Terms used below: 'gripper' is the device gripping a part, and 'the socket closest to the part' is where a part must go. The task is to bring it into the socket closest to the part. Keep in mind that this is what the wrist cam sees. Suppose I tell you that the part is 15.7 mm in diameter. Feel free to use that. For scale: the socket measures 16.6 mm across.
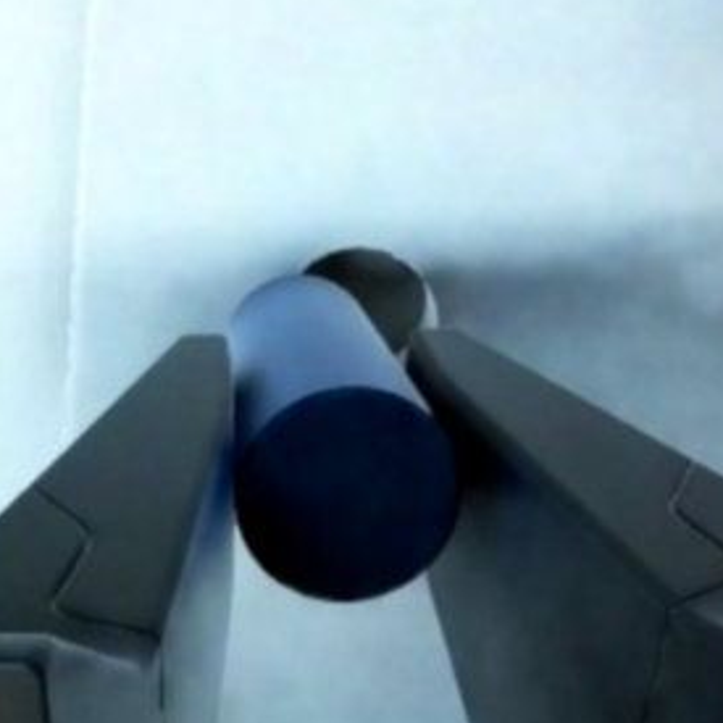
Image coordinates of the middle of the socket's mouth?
(358, 326)
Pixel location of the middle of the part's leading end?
(298, 347)
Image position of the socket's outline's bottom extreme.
(355, 403)
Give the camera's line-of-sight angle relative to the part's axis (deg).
13.0
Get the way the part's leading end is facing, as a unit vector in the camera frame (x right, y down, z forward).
[0.03, -0.12, 0.99]
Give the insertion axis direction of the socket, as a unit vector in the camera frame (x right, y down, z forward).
[0.12, -0.16, 0.98]
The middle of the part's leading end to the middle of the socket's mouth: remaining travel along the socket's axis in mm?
Can't tell exactly from nearly end-on: probably 0 to 8 mm. A side view would help.
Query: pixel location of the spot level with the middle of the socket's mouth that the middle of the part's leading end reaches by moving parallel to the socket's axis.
(298, 345)
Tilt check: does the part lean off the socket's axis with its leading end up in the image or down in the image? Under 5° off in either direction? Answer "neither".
neither
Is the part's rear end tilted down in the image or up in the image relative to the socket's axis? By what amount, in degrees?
2.2° up
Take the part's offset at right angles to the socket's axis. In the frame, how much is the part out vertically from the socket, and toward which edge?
2.1 mm, toward the bottom edge
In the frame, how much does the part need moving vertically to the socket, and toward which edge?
2.1 mm, toward the top edge
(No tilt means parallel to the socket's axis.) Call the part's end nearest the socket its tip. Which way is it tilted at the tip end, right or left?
left
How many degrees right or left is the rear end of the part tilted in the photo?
4.8° right.
